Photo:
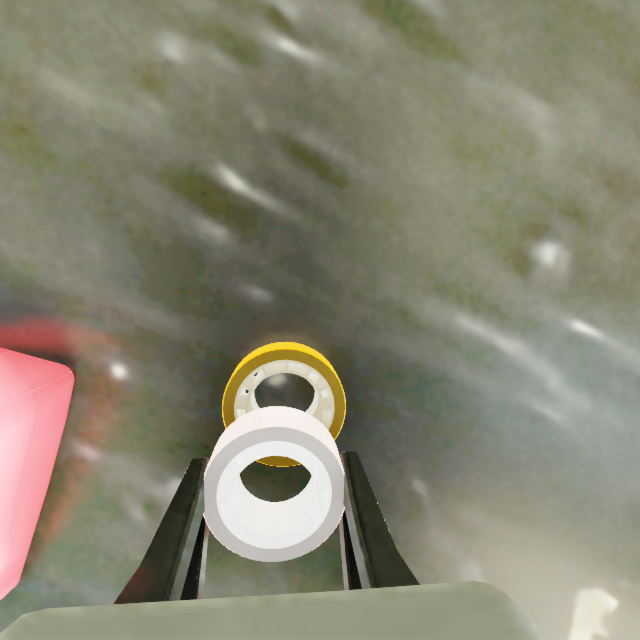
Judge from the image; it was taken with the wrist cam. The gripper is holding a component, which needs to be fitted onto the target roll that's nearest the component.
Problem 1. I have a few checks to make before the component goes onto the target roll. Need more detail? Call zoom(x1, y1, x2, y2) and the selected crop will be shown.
zoom(140, 290, 490, 640)
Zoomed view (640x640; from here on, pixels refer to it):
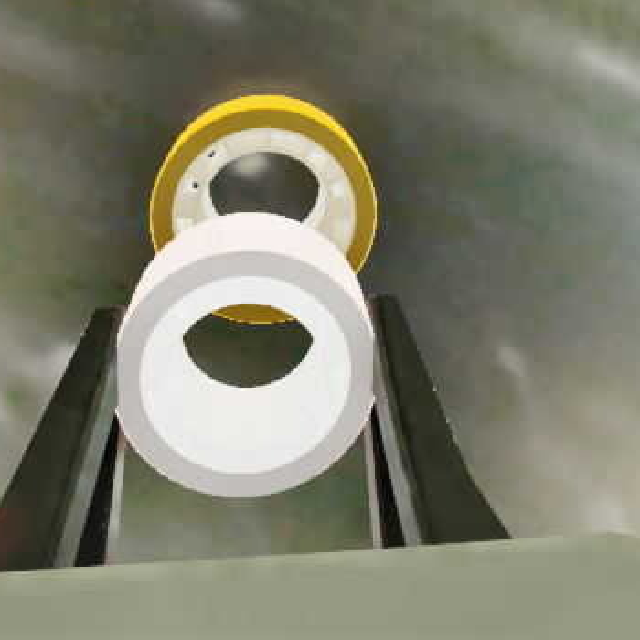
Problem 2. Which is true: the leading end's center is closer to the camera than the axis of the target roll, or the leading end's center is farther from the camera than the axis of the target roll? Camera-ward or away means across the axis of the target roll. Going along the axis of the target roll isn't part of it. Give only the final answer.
farther
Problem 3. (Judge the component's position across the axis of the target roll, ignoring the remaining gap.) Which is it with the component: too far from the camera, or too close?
Too far from the camera, 20.1 mm.
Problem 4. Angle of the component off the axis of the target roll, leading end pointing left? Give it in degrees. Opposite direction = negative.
0
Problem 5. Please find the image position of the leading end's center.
(249, 324)
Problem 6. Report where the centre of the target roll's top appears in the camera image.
(265, 217)
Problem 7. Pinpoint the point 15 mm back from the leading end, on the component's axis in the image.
(247, 368)
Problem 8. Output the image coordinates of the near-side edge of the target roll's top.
(267, 105)
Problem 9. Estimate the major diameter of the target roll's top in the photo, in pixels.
228 px
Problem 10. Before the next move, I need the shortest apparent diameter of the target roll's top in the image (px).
216 px
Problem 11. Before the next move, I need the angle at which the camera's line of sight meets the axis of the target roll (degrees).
20°
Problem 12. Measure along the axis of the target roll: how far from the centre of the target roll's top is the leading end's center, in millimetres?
2.3 mm
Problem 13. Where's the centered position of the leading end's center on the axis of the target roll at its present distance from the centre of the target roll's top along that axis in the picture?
(265, 221)
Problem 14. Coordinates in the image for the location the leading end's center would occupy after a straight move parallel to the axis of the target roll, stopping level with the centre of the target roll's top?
(249, 318)
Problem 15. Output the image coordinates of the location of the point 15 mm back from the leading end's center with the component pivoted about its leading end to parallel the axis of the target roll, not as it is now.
(247, 369)
